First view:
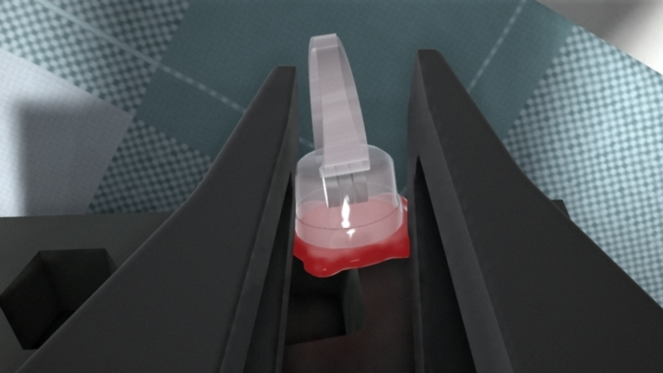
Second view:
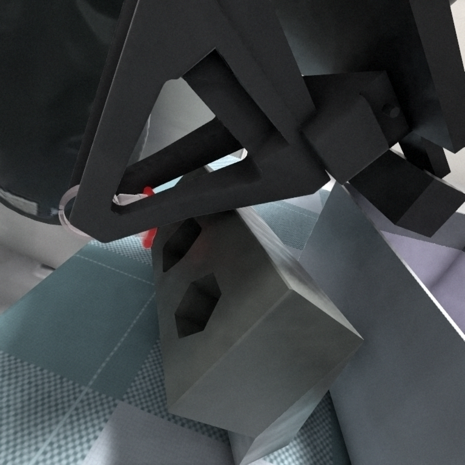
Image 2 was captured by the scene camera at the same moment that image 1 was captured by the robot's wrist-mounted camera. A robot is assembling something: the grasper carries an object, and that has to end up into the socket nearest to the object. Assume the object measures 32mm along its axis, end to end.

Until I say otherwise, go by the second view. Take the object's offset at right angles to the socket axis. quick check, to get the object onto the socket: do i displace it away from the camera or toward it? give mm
toward the camera, 7.4 mm
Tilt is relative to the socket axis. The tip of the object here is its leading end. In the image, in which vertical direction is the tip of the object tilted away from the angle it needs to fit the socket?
Up
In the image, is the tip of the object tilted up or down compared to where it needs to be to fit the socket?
up
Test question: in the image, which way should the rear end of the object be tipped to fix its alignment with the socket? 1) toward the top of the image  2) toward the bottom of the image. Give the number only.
1
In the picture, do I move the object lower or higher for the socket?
Move it lower in the picture.
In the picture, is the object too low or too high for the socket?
It's too high in the picture.
